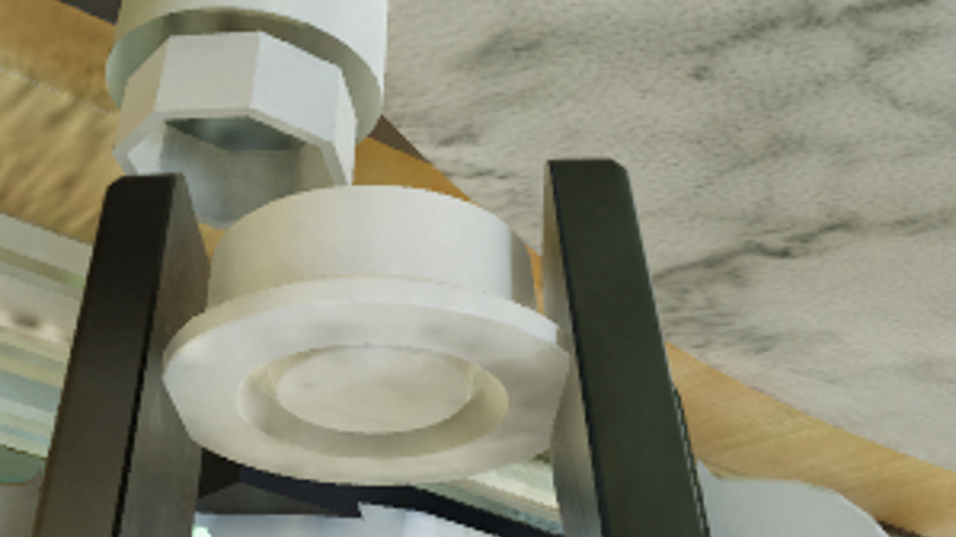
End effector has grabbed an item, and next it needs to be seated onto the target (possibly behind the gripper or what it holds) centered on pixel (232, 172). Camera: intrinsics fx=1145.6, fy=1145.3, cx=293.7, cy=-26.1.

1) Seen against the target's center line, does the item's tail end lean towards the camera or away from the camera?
Towards
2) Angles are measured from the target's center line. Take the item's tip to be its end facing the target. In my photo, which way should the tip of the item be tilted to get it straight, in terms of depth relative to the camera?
Toward the camera
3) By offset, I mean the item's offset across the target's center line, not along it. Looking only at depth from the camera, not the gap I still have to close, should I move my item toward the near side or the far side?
Toward the far side.
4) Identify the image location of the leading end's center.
(370, 272)
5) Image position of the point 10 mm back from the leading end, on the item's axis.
(371, 380)
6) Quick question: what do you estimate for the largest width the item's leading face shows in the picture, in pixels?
320
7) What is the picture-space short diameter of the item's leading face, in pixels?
162
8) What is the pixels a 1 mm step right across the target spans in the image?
10.5
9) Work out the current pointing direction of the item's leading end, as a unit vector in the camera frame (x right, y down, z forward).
[0.03, -0.72, 0.69]
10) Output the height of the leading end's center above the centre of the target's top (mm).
9.3
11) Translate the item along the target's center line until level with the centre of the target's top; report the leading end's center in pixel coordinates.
(375, 181)
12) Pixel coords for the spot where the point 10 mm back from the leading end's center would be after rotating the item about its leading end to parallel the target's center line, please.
(364, 382)
